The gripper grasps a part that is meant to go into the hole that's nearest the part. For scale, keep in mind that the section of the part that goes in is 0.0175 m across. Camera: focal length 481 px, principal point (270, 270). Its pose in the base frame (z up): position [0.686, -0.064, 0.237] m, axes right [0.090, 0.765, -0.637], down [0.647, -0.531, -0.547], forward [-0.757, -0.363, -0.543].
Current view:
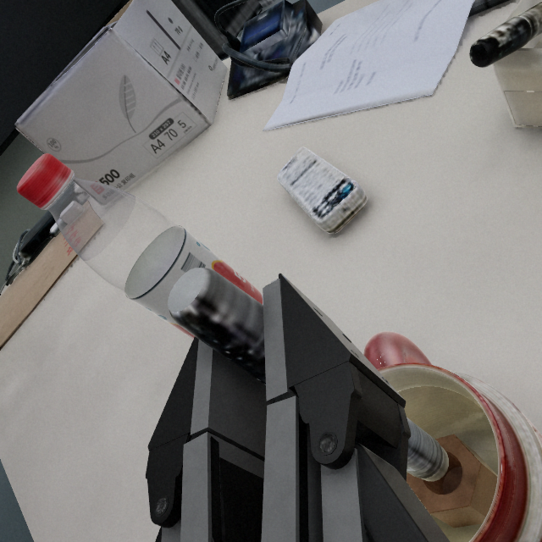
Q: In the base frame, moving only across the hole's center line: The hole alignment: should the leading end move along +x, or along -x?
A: -x
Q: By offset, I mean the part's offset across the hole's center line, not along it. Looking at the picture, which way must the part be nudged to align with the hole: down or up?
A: Up
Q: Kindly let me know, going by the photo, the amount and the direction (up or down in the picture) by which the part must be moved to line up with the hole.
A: Up, 4.8 mm
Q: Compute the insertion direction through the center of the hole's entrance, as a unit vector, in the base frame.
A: [0.00, 0.00, -1.00]
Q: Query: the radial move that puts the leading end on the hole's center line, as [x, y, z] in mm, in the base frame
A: [-5.4, -4.8, 0.0]
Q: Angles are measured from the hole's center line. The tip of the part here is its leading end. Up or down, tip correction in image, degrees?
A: Down 2°
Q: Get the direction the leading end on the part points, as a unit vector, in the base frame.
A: [-0.04, -0.01, -1.00]
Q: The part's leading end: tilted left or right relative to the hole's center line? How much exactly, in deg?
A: 1 degree left
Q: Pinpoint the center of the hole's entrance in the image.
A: (441, 472)
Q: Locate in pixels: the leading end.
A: (432, 463)
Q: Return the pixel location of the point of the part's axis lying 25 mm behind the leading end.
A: (405, 444)
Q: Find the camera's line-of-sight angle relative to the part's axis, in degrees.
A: 28
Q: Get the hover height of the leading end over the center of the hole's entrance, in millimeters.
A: 22.9
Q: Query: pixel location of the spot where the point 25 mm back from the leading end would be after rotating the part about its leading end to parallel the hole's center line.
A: (404, 442)
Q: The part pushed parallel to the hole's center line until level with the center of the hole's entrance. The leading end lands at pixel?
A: (455, 479)
